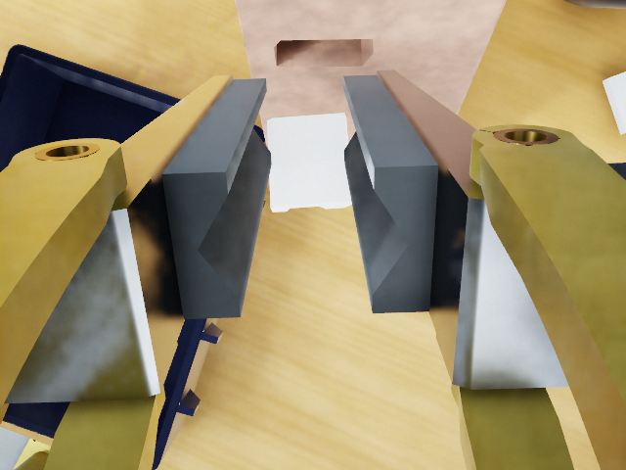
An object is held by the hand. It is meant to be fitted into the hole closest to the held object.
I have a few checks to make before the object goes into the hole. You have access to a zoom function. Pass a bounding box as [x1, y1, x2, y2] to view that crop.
[140, 20, 440, 320]
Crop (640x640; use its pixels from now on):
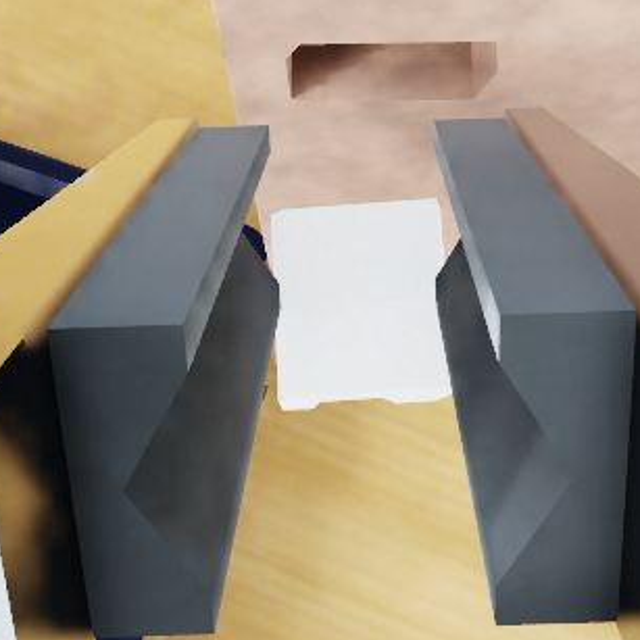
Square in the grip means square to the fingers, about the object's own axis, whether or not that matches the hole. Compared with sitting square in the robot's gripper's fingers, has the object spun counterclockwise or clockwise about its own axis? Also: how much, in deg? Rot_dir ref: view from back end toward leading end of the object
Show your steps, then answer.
Across its leading end, its midline runs from (272, 220) to (439, 208)
Square in the fingers, that would run from (272, 219) to (439, 209)
So it's rolled about 2° counterclockwise
So: Counterclockwise, 2°
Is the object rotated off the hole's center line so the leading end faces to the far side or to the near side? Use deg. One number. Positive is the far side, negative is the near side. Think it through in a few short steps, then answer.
Leading end at (356, 214)
20 mm back along its center line: (365, 381)
If it were straight, that would be at (355, 375)
The difference has a component of 7.9 px to the far side
At about 3.37 px/mm, that's 7.9 / 3.37 = 2.3 mm
Its back end leans asin(2.3 / 20) = 7° that way, so its leading end points to the near side
So: -7
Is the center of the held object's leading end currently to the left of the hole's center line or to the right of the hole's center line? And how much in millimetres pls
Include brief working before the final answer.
Leading end at (356, 214), hole at (392, 72)
Gap along the axis ≈ 15.2 mm
Pushed straight in, it lands at (356, 102)
Its miss has a component of 36.4 px left
Scale that way ≈ 8.51 px/mm
Offset = 36.4 / 8.51 = 4.3 mm
So: Left, 4.3 mm
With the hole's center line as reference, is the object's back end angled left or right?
Right
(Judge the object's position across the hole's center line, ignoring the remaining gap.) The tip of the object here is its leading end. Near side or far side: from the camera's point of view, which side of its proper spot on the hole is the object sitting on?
Far side
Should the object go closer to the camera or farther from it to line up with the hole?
Closer
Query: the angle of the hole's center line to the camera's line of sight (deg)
54°
